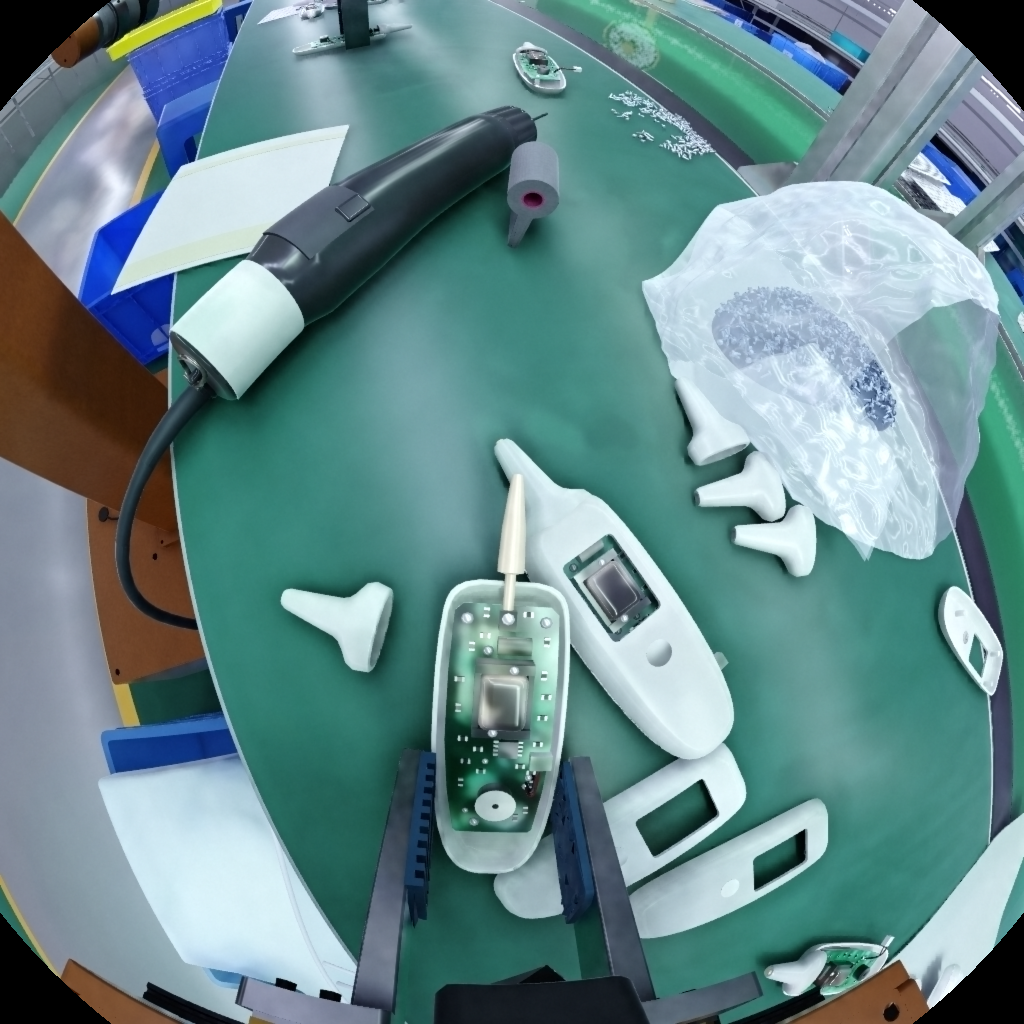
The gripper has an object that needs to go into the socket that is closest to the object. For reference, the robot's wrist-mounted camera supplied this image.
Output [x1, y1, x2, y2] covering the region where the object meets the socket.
[240, 20, 750, 530]
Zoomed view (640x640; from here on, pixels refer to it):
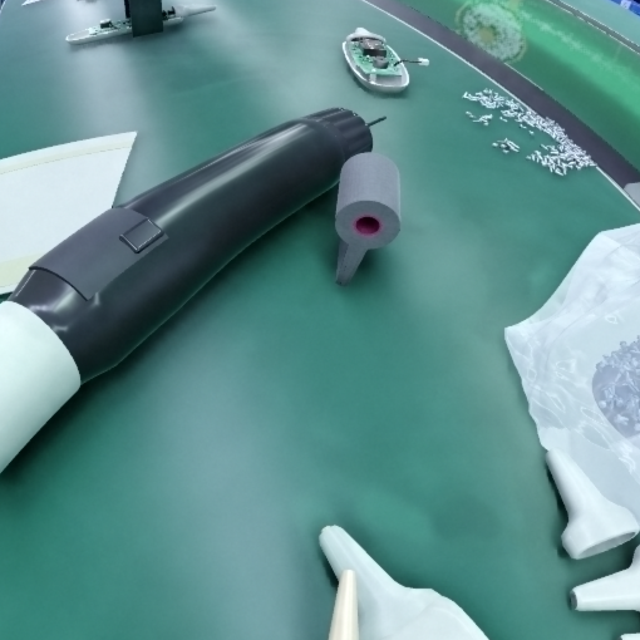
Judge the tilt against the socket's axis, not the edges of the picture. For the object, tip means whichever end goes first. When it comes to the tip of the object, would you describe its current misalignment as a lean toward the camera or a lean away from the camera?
Toward
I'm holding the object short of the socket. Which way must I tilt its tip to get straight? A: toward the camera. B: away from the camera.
B
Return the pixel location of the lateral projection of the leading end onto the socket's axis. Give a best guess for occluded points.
[350, 576]
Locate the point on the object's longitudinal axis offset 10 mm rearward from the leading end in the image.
[345, 620]
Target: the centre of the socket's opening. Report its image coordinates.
[367, 225]
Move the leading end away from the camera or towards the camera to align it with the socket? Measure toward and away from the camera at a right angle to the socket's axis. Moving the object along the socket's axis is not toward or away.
Away
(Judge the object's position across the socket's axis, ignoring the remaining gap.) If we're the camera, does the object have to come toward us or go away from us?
away from us
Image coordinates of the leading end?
[348, 570]
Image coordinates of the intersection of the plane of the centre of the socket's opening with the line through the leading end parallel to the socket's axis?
[366, 216]
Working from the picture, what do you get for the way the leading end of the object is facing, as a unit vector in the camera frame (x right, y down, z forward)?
[0.07, -0.99, 0.07]
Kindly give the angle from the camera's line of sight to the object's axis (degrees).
81°
